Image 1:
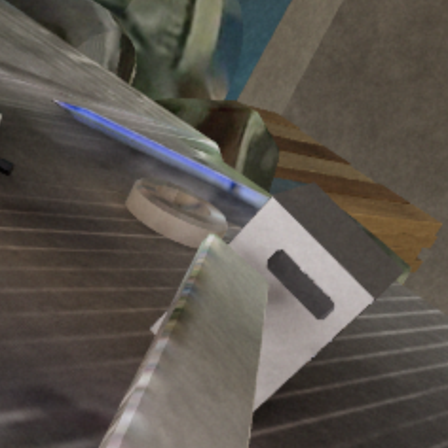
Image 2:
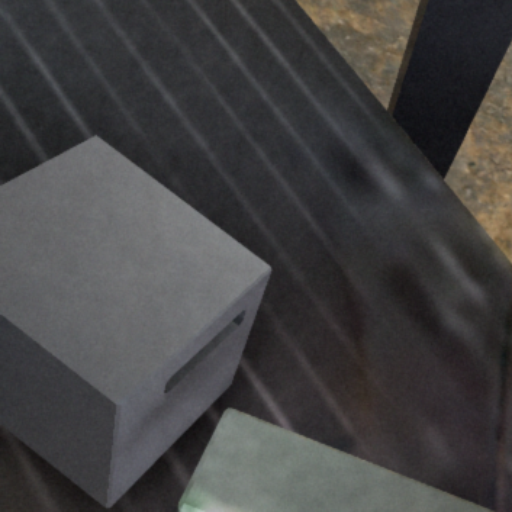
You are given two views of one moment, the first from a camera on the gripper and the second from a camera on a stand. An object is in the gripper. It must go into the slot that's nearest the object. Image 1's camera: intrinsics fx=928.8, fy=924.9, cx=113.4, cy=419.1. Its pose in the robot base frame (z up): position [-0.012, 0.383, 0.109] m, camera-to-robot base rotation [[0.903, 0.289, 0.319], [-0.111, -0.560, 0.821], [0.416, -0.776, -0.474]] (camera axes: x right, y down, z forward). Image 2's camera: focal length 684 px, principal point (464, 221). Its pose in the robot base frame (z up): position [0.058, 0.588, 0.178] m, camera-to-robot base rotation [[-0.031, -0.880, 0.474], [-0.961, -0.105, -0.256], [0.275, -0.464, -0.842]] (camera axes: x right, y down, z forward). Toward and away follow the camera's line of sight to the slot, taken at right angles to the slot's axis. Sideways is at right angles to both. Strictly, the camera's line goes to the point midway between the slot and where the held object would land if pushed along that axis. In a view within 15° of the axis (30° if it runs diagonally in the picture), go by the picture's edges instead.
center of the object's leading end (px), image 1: (236, 263)
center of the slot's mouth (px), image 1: (300, 284)
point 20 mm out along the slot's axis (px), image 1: (279, 298)
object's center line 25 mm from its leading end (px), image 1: (228, 289)
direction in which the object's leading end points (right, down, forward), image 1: [0.18, -0.39, 0.90]
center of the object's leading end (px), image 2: (200, 456)
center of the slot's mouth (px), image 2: (207, 349)
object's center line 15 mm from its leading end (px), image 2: (276, 486)
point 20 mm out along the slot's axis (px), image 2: (288, 411)
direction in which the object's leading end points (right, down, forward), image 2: [-0.93, -0.38, -0.04]
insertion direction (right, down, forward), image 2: [-0.81, -0.59, 0.06]
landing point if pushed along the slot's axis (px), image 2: (146, 414)
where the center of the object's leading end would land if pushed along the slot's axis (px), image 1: (250, 256)
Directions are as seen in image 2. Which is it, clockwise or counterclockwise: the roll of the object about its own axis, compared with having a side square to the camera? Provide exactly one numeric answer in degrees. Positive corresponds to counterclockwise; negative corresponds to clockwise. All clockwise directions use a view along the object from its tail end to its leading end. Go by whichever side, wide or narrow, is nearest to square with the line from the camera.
-22.4
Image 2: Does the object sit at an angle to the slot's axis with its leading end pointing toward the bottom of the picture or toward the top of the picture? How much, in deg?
down, 15.1 degrees
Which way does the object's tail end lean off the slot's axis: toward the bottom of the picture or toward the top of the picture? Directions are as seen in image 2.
up
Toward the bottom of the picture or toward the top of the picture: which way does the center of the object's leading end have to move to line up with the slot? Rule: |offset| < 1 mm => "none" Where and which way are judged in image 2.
up
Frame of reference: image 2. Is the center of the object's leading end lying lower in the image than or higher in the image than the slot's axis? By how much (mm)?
lower, 15.4 mm
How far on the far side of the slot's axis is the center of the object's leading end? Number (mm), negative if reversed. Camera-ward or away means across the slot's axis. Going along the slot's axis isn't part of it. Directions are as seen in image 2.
-1.7
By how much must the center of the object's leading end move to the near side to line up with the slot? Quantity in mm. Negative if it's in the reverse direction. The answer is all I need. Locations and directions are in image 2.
-1.7
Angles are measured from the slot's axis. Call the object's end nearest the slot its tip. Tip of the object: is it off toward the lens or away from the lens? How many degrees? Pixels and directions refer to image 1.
Away from the lens, 9.9°
